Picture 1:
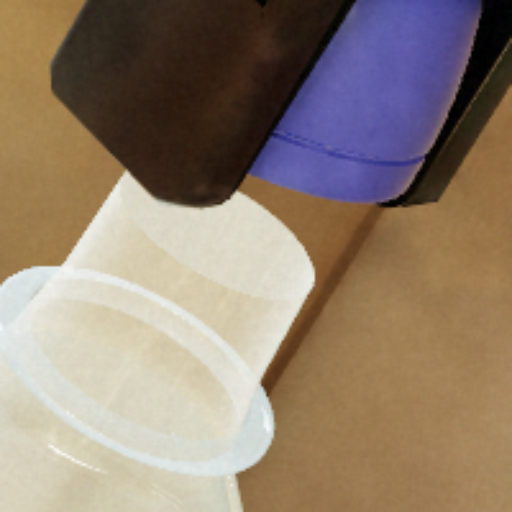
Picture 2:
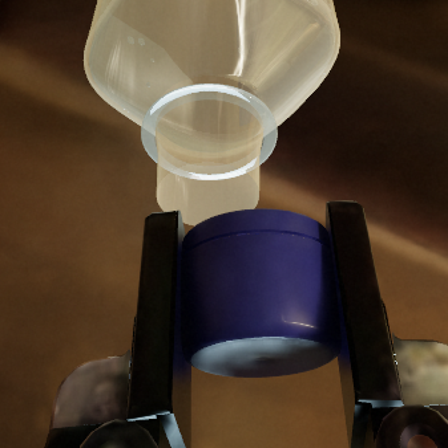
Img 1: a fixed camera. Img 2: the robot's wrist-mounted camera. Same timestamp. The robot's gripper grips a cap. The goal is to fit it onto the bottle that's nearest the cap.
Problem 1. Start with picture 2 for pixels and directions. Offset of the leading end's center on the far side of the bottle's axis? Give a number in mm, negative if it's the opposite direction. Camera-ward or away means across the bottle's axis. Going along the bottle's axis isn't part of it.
-6.9

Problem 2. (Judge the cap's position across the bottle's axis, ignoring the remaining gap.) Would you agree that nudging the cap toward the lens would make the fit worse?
Yes

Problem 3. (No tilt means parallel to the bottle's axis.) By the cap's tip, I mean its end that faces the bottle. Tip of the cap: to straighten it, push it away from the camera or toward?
Away

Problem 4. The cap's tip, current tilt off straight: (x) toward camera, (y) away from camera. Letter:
x
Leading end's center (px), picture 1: (268, 137)
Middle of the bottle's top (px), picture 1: (218, 229)
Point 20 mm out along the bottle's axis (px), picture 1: (311, 76)
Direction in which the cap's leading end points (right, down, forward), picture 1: [-0.39, 0.90, 0.21]
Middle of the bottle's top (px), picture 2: (208, 196)
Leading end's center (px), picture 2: (255, 241)
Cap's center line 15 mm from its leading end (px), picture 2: (260, 319)
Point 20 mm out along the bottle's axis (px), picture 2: (206, 277)
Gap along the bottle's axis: 16.5 mm
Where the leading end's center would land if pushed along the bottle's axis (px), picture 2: (252, 175)
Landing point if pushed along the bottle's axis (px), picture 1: (188, 269)

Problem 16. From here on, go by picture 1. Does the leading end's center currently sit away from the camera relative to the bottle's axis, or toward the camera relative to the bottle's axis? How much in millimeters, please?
Toward, 12.0 mm

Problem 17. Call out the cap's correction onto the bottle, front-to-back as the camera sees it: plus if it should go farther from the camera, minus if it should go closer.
+12.0 mm
